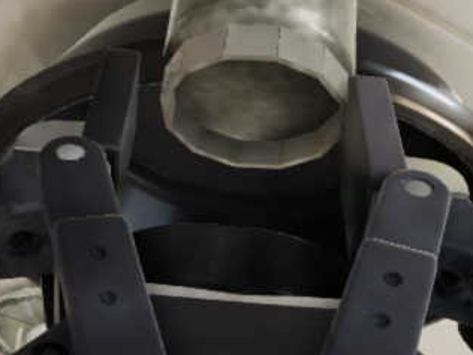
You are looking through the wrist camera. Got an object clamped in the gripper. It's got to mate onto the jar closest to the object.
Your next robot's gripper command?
Swing the object's rear end 9 degrees to the near side, pivoting on its leading end. Shift the object 1.6 mm right and 2.9 mm to the far side. Then slide it straight on.
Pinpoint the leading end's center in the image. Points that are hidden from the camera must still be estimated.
(230, 269)
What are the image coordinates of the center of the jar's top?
(254, 115)
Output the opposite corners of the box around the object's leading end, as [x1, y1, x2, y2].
[108, 222, 353, 307]
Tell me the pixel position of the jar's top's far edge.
(248, 168)
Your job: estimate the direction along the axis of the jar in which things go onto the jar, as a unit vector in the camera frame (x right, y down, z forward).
[0.10, -0.82, 0.57]
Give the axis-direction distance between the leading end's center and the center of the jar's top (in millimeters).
37.1 mm
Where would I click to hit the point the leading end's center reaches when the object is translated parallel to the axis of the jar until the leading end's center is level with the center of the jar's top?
(247, 106)
